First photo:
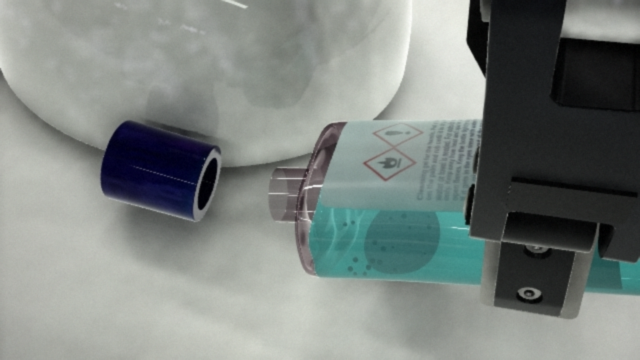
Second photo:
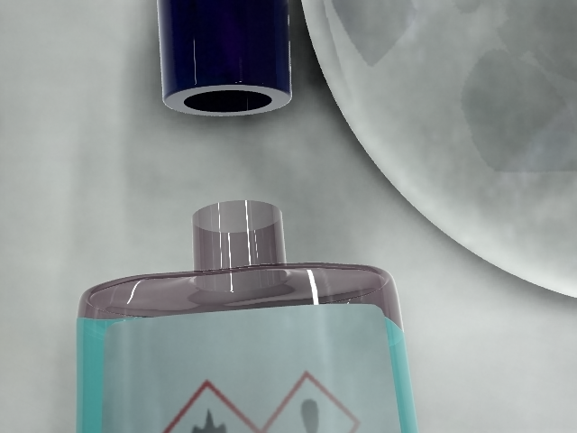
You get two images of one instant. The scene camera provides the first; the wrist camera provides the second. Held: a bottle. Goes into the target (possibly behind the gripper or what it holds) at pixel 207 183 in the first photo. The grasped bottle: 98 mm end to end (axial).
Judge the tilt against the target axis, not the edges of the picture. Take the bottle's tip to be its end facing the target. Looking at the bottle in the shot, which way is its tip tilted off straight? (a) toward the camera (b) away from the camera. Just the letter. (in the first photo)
b
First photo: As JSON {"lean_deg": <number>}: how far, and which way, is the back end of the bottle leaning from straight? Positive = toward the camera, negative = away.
{"lean_deg": 12}
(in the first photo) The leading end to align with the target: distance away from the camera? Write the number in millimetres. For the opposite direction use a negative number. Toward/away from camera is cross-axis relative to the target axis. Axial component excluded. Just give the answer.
2
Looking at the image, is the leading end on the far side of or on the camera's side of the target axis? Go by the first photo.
Camera's side
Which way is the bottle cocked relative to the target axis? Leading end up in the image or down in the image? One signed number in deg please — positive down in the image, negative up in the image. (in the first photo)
12
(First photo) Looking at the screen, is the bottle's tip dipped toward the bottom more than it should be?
Yes
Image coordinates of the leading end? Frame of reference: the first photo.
[278, 194]
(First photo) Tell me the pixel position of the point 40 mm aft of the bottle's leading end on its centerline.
[423, 198]
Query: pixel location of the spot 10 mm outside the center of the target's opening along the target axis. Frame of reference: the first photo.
[241, 192]
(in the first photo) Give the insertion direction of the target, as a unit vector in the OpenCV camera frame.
[-0.96, -0.25, 0.10]
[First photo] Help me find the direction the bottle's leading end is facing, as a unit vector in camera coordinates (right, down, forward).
[-0.95, -0.02, 0.30]
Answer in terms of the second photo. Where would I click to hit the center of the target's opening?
[228, 101]
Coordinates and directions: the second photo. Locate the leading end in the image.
[237, 217]
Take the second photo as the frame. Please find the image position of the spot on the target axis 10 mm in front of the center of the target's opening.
[231, 158]
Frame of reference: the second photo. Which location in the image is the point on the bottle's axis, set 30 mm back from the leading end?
[249, 406]
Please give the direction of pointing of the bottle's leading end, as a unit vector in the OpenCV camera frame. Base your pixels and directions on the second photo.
[-0.09, -0.93, 0.35]
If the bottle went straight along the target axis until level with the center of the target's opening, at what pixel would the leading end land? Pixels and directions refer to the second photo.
[229, 97]
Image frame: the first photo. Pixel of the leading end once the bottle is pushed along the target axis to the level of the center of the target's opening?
[207, 176]
